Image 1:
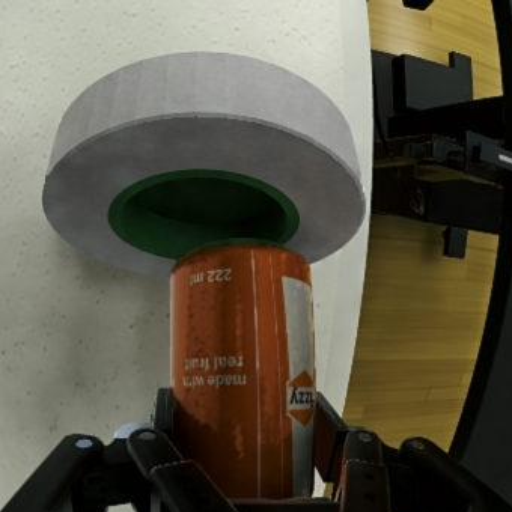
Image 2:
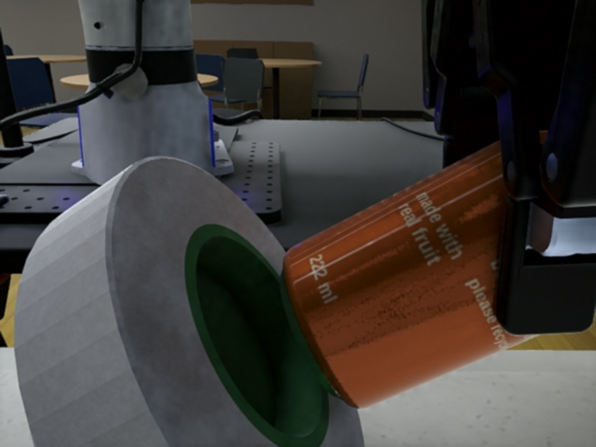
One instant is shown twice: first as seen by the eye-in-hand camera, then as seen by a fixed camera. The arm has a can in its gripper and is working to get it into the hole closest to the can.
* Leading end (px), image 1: [240, 258]
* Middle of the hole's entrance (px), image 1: [203, 225]
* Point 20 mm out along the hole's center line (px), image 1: [202, 273]
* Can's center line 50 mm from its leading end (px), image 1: [242, 379]
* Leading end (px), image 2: [313, 331]
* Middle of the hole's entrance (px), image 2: [265, 328]
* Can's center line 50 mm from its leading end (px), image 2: [450, 266]
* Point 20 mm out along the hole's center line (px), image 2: [322, 298]
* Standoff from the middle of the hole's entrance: 5.0 mm
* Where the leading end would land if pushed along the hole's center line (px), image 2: [300, 337]
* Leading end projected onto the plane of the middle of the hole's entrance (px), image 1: [240, 247]
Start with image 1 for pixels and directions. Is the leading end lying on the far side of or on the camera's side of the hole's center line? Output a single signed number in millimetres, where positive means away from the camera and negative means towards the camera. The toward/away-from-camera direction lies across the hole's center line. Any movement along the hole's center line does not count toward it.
19.8
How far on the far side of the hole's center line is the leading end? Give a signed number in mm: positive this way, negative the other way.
19.8
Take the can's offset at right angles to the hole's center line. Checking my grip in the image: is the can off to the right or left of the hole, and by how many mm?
Right, 14.7 mm
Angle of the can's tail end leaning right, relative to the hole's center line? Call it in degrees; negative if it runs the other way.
2
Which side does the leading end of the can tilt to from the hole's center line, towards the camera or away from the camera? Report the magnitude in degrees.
Towards, 4 deg
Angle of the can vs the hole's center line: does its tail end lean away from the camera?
Yes
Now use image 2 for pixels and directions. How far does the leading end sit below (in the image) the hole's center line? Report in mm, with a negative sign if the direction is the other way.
7.7
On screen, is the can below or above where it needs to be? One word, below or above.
below
